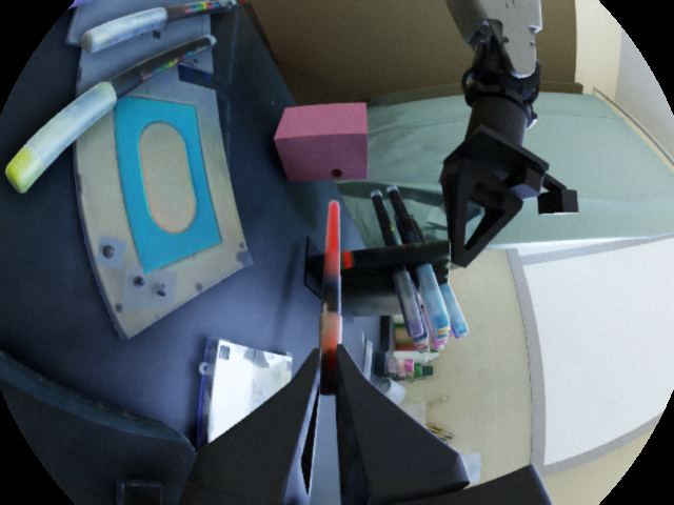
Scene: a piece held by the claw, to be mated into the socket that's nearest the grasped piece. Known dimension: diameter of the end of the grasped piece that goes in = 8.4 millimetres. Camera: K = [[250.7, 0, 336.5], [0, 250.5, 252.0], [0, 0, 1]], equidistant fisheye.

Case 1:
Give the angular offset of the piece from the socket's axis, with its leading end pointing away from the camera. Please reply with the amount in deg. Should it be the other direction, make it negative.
14

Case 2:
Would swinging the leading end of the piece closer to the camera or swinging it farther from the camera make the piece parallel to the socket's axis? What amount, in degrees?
closer, 14°

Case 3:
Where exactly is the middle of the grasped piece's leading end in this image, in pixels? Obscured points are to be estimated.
[334, 203]

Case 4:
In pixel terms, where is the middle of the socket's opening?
[336, 173]

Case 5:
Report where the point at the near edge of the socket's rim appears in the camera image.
[336, 169]

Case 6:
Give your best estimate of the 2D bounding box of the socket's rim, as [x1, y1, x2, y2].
[330, 169, 342, 177]

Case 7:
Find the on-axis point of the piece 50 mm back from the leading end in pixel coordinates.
[332, 255]

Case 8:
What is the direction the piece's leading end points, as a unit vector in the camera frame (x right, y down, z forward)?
[0.01, -0.76, 0.65]

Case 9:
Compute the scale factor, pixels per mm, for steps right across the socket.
1.2

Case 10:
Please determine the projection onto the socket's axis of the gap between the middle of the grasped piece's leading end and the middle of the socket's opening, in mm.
32.5 mm

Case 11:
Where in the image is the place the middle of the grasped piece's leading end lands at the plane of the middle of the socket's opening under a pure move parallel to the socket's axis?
[336, 171]

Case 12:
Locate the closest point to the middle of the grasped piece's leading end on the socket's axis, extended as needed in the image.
[334, 204]
